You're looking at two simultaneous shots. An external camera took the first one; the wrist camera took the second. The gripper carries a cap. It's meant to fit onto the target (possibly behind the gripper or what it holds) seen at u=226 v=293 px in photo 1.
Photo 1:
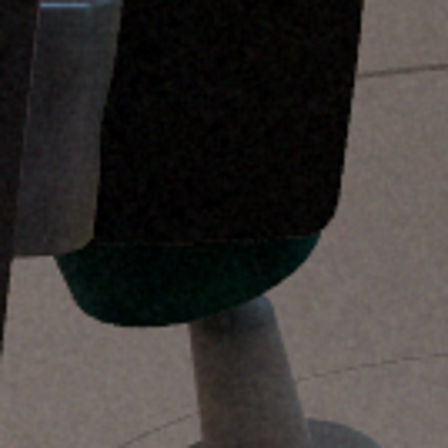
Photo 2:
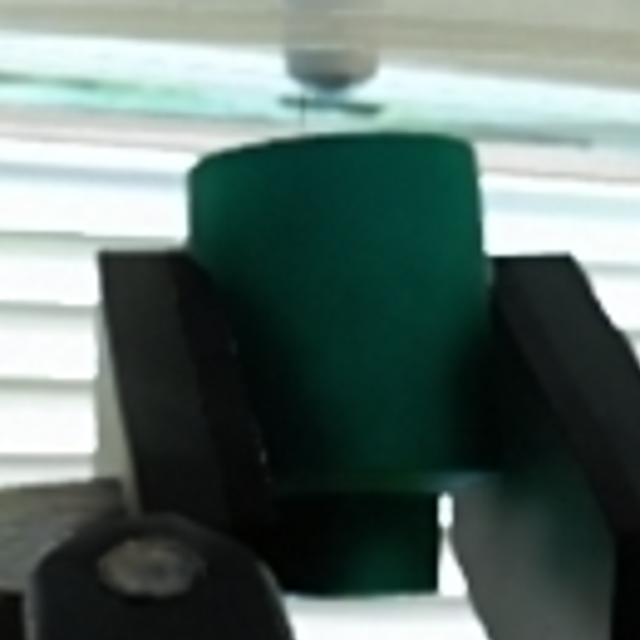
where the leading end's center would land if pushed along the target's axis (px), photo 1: [207, 306]
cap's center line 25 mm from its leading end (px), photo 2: [351, 559]
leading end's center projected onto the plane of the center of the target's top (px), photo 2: [330, 96]
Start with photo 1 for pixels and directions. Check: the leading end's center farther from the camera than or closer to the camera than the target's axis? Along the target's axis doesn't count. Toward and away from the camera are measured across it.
closer
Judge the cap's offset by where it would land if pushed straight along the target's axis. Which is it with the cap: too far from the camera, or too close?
Too close to the camera, 1.3 mm.
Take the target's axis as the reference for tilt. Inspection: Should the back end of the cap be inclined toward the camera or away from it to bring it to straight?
The back end should be inclined 2° away from the camera.
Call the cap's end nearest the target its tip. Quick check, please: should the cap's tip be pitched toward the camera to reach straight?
Yes
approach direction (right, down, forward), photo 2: [0.05, -0.99, 0.11]
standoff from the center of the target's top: 3.6 mm
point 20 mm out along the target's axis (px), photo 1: [174, 37]
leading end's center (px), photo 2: [328, 153]
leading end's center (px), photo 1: [198, 261]
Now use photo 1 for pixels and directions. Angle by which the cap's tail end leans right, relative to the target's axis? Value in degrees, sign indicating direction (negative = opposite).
-9
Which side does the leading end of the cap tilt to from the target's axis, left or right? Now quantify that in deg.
right, 9 degrees
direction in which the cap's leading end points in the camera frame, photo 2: [0.00, -0.96, 0.27]
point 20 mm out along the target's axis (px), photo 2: [321, 414]
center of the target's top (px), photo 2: [329, 98]
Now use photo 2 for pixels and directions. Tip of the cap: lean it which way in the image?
Right
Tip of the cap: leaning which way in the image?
Left
